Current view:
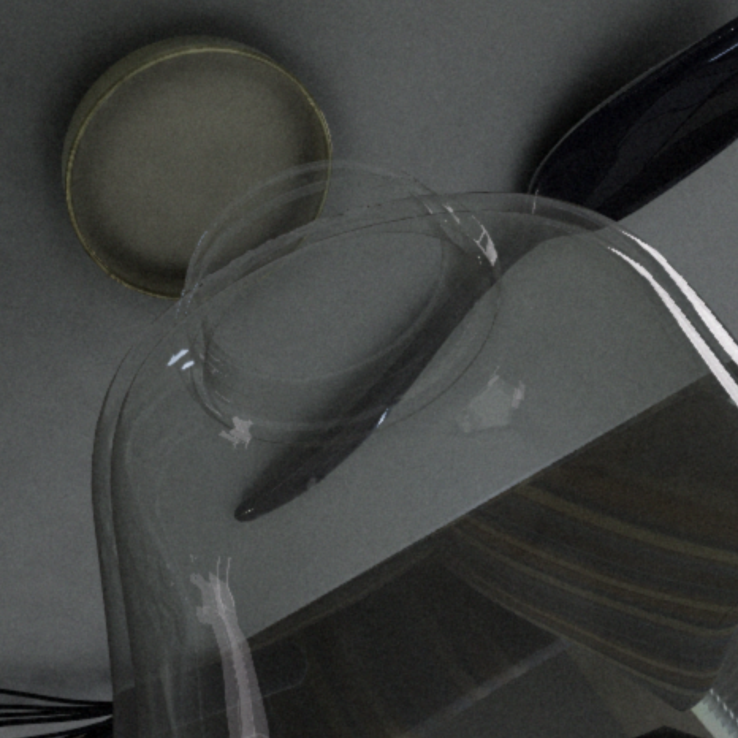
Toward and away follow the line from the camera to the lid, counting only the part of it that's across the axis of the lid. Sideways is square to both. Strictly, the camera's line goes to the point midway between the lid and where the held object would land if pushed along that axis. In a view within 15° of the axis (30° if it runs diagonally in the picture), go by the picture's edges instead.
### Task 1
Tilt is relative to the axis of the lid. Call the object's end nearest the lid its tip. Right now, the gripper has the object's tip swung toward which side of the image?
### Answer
Right

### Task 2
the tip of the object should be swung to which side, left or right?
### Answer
left

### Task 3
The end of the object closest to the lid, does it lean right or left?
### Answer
It leans right.

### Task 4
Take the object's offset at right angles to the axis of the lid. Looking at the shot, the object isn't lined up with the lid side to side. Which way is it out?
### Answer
Right

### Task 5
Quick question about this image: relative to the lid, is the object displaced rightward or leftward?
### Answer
It's displaced rightward.

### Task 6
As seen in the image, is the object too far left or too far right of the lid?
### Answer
Too far right

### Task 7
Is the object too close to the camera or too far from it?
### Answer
Too far

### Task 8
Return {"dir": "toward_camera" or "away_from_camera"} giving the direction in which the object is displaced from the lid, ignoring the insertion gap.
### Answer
{"dir": "away_from_camera"}
